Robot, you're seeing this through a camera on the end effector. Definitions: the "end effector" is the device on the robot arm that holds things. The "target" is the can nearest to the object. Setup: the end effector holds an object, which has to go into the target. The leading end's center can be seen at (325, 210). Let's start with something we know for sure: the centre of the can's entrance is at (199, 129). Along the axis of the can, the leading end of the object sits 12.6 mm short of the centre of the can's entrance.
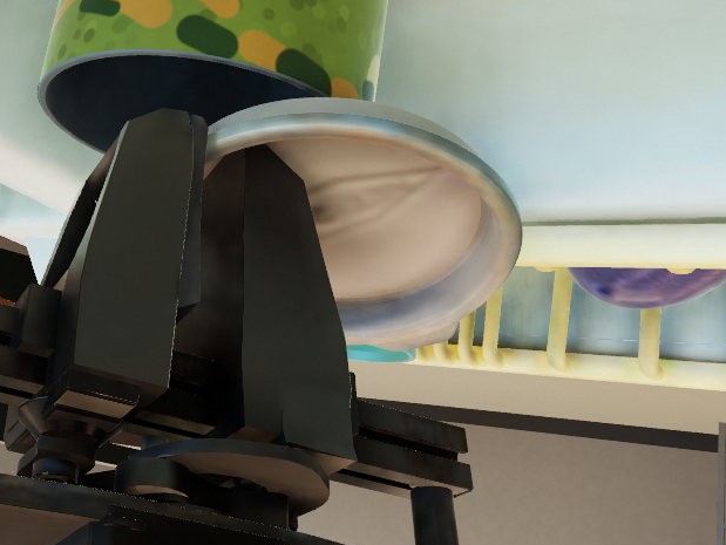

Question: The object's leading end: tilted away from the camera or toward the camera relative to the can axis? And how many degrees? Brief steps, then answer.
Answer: If it were straight, the object would be seen about 72° from end-on
It's seen about 52° from end-on
Its back end leans 72 - 52 = 20° toward the camera, so its leading end points away from the camera
Answer: away, 20°

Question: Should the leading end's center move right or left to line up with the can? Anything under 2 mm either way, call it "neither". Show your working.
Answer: Leading end at (325, 210), can at (199, 129)
Gap along the axis ≈ 12.6 mm
Pushed straight in, it lands at (335, 146)
Its miss has a component of 136.9 px right
Scale that way ≈ 5.36 px/mm
Offset = 136.9 / 5.36 = 25.5 mm
Answer: left

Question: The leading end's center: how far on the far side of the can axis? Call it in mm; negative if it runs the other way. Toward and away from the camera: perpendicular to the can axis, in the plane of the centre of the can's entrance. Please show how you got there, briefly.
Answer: Leading end at (325, 210), can at (199, 129)
Gap along the axis ≈ 12.6 mm
Pushed straight in, it lands at (335, 146)
Its miss has a component of 4.6 px toward the camera
Scale that way ≈ 1.98 px/mm
Offset = 4.6 / 1.98 = 2.3 mm
Answer: -2.3
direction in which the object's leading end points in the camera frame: [0.15, -0.79, 0.60]
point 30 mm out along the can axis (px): (170, 281)
